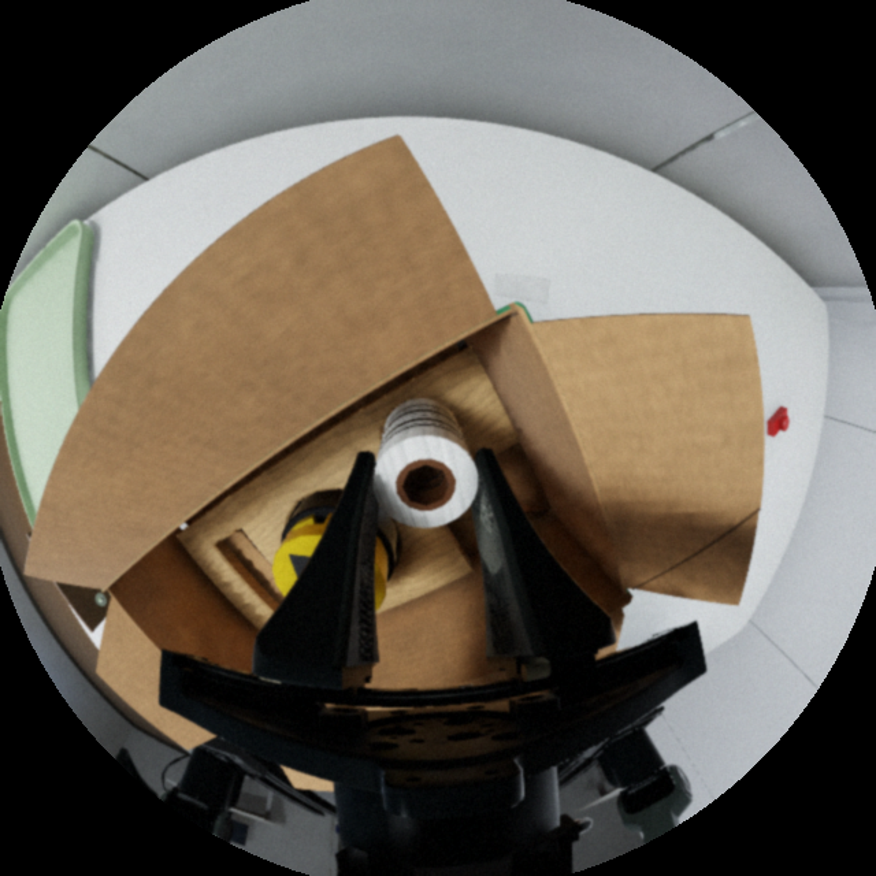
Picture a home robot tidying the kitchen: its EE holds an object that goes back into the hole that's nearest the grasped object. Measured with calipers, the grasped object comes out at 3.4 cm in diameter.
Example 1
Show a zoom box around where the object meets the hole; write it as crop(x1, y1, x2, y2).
crop(330, 330, 520, 520)
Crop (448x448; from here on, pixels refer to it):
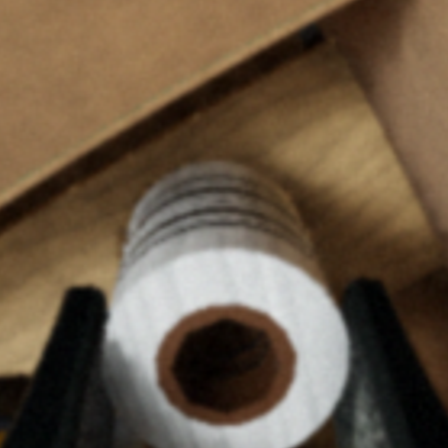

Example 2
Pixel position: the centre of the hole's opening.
(213, 257)

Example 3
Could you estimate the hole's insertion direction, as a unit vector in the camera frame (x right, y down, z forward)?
[-0.08, -0.25, 0.97]

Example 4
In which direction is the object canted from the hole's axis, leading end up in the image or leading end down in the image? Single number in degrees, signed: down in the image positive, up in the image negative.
-7

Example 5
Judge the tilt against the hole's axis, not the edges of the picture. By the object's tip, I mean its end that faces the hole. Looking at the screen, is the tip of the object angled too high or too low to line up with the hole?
Too high

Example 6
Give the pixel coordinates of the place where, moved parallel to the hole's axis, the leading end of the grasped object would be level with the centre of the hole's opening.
(214, 236)

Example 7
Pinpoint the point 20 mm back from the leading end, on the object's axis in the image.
(219, 289)

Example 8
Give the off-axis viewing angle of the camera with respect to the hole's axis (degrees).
15

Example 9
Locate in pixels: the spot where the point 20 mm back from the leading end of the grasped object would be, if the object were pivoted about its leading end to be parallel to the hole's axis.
(219, 276)

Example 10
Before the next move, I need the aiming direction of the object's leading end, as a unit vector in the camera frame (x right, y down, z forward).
[-0.08, -0.36, 0.93]

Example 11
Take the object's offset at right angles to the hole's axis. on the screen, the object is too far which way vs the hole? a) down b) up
b

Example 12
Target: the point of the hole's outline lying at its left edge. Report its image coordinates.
(118, 259)

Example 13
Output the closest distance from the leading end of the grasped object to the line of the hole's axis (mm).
4.4
